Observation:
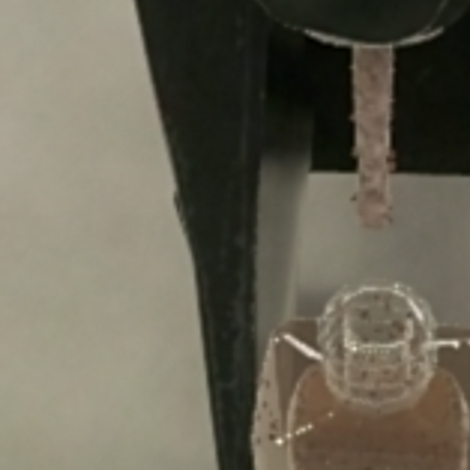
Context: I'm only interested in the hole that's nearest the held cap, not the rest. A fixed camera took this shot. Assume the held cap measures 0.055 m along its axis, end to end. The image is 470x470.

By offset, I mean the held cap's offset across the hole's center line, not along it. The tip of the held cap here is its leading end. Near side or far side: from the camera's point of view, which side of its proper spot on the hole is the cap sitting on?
Far side
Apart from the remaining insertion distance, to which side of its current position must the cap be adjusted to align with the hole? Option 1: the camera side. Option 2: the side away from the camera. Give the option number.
1
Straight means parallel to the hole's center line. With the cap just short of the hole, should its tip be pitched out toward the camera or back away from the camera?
Back away from the camera
